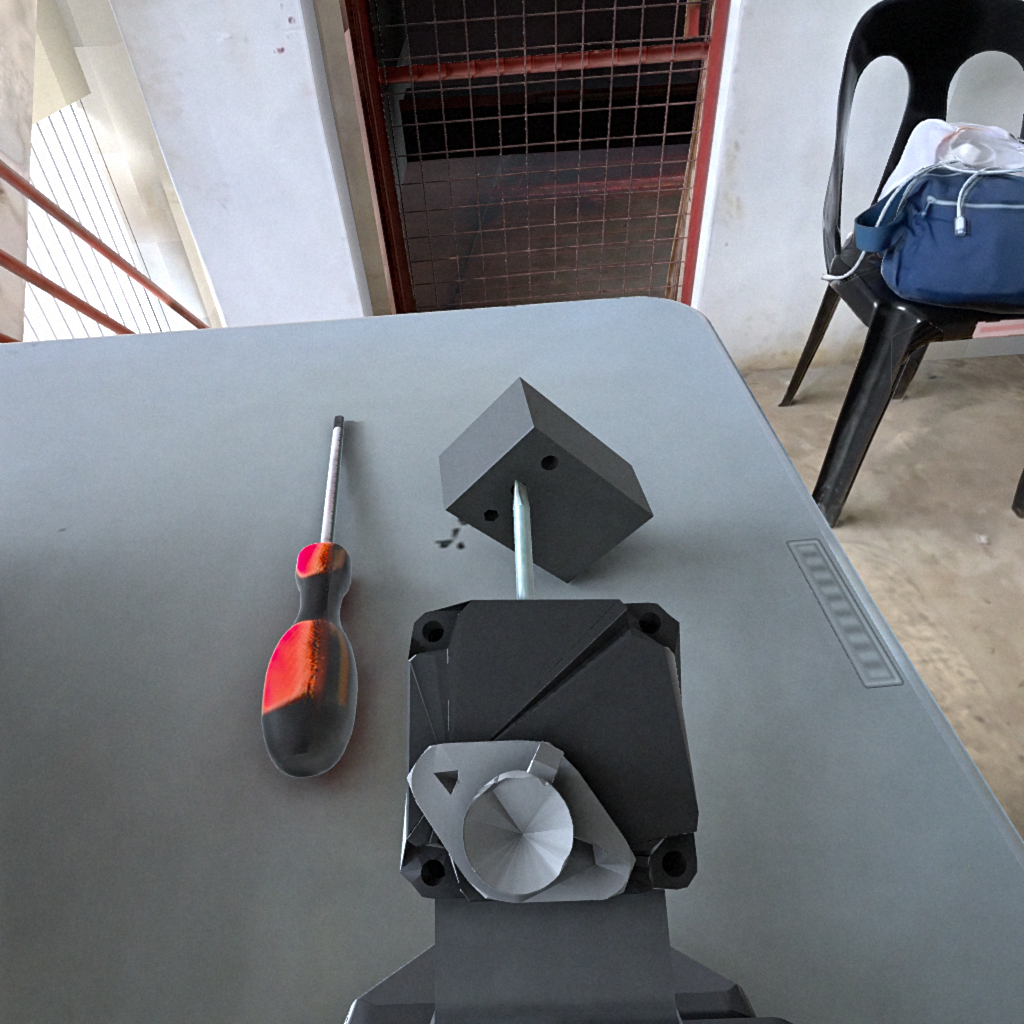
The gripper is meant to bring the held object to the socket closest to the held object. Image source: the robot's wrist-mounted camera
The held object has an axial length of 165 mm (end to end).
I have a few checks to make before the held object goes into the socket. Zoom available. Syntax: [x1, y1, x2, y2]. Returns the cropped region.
[470, 440, 580, 550]
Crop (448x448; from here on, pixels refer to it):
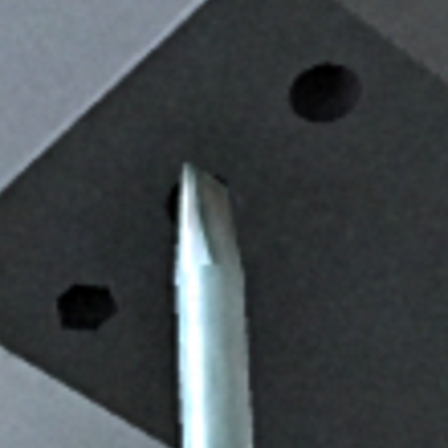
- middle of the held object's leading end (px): (205,177)
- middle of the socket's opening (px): (201,203)
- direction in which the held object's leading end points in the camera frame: [-0.03, -0.78, 0.62]
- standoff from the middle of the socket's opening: 2.2 mm
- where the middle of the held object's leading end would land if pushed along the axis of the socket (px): (201,162)
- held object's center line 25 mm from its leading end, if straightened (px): (248,361)
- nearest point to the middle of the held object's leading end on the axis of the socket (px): (205,218)

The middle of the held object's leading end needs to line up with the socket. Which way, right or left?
left

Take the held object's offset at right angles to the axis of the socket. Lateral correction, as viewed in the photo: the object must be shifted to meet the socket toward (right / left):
Left

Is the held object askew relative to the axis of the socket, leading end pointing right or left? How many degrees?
right, 8°

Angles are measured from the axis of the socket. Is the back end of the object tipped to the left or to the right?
left

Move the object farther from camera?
Yes

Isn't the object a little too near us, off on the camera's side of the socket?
Yes

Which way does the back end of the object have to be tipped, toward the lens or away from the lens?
Toward the lens

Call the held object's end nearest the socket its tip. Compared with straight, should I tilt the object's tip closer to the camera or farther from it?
Farther from the camera.
